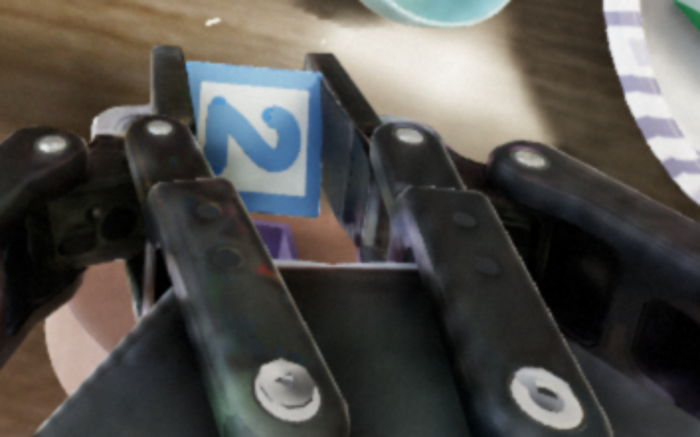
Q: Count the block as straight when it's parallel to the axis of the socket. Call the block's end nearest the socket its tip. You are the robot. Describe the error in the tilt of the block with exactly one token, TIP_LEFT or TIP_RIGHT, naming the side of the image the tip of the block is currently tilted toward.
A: TIP_RIGHT
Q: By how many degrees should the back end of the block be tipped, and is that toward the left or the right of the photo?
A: 8°, toward the right.
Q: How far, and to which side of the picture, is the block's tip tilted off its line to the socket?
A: 8° to the right
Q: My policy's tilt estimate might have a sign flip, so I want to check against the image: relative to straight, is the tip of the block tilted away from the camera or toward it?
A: The tip is tilted toward the camera.
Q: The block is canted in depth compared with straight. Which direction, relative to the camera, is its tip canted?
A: Toward the camera
